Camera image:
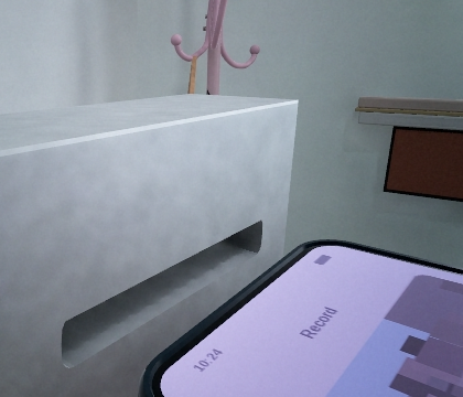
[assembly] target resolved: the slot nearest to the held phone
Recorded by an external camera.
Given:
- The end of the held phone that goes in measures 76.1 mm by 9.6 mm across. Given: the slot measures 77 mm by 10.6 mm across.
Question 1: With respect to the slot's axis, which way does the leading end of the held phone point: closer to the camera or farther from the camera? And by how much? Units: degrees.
2 deg farther

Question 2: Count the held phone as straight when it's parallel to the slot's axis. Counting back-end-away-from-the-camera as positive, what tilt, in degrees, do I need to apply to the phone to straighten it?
2 degrees

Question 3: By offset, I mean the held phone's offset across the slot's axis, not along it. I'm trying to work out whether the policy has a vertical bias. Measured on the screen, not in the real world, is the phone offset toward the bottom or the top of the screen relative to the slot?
Bottom

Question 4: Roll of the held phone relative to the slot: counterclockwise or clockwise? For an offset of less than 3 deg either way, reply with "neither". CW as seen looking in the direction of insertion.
counterclockwise

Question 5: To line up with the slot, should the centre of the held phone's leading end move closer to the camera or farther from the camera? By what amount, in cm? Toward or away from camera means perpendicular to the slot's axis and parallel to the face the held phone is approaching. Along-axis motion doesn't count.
0.05 cm farther

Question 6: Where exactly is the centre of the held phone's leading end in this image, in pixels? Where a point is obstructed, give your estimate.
(234, 307)

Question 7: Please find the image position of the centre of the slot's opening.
(185, 279)

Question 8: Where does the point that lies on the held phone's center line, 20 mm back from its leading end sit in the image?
(326, 343)

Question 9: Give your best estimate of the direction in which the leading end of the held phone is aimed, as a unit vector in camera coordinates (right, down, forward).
[-0.71, -0.18, 0.68]

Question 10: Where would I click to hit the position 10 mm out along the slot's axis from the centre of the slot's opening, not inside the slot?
(221, 292)

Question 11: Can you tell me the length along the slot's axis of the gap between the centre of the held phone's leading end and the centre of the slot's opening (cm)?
1.43

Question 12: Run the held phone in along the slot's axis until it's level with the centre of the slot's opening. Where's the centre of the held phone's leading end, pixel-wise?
(181, 286)
